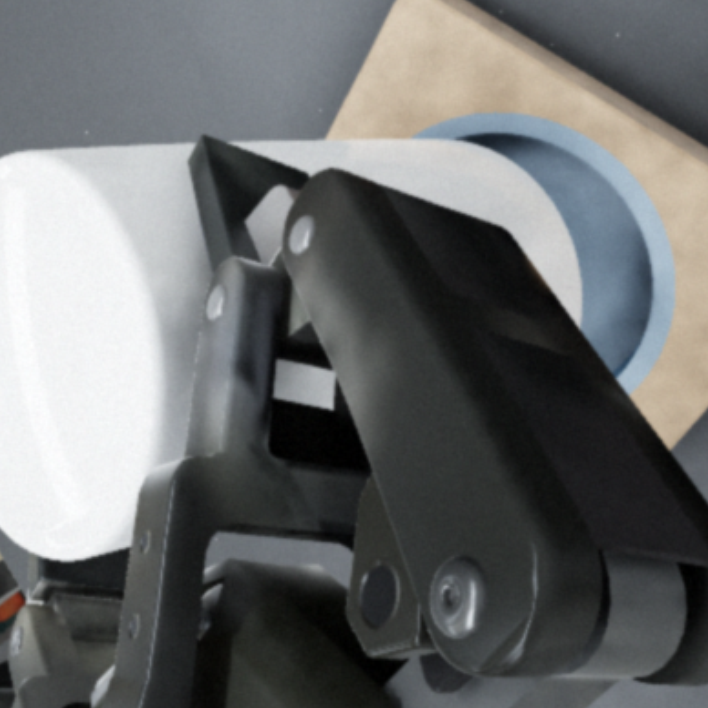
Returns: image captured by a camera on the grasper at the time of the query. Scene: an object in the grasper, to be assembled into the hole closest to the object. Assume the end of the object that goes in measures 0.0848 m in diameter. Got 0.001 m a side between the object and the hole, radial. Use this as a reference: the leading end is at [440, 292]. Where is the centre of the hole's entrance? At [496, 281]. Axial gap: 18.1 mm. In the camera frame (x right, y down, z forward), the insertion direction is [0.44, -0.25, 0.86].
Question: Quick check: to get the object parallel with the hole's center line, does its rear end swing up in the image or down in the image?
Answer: down
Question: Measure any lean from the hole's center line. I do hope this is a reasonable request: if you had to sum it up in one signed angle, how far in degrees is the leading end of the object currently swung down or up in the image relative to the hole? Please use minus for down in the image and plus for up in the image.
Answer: -9°
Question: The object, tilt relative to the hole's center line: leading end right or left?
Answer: right
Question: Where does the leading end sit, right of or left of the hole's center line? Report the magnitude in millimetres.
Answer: left, 11 mm
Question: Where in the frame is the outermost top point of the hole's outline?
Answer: [504, 133]
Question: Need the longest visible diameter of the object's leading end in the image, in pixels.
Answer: 303 px
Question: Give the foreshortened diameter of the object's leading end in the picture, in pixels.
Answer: 257 px
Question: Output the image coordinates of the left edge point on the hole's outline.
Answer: [361, 263]
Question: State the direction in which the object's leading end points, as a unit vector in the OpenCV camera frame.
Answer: [0.64, -0.06, 0.77]
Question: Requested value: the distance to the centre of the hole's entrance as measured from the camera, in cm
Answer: 26.0 cm
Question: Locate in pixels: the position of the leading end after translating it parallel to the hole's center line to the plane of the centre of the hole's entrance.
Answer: [460, 275]
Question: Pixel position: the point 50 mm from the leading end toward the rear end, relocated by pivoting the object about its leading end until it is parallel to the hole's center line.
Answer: [366, 352]
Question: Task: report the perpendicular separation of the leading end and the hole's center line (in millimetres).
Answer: 11 mm
